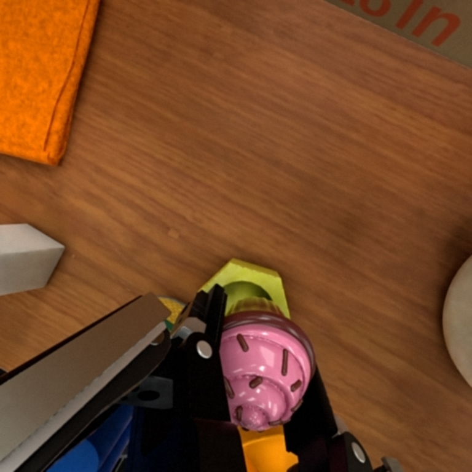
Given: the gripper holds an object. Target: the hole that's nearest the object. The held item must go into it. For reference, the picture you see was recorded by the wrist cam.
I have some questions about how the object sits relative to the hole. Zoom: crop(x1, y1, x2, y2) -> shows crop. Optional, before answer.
crop(120, 200, 350, 430)
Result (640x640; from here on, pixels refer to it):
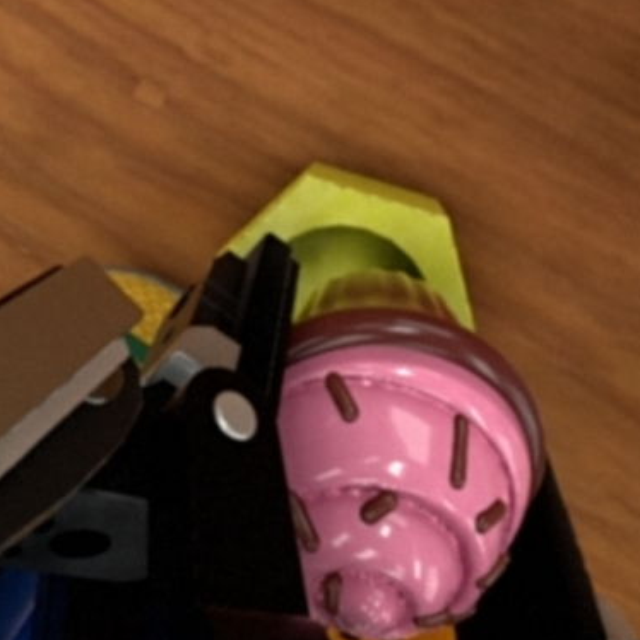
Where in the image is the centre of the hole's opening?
(340, 317)
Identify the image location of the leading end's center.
(374, 338)
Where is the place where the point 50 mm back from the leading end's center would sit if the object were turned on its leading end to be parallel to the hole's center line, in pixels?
(381, 499)
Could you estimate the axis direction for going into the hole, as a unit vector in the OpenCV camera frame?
[0.06, -0.02, 1.00]
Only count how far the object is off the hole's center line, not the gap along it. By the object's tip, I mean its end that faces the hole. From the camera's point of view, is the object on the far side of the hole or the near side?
The near side
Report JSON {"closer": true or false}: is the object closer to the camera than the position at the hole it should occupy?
{"closer": true}
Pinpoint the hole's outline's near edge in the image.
(343, 224)
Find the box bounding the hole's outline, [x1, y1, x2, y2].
[248, 225, 433, 408]
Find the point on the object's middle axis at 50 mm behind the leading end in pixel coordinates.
(380, 609)
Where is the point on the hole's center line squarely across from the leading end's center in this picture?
(337, 339)
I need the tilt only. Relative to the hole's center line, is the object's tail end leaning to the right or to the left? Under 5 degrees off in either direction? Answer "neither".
neither
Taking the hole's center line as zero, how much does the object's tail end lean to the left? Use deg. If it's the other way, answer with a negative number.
-1
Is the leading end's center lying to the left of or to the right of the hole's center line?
Right
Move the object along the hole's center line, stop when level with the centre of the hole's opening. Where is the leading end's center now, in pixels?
(374, 315)
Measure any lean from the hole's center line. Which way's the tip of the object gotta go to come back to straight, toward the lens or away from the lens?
Away
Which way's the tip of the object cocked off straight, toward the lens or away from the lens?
Toward
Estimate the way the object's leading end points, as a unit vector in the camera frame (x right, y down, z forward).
[0.06, -0.33, 0.94]
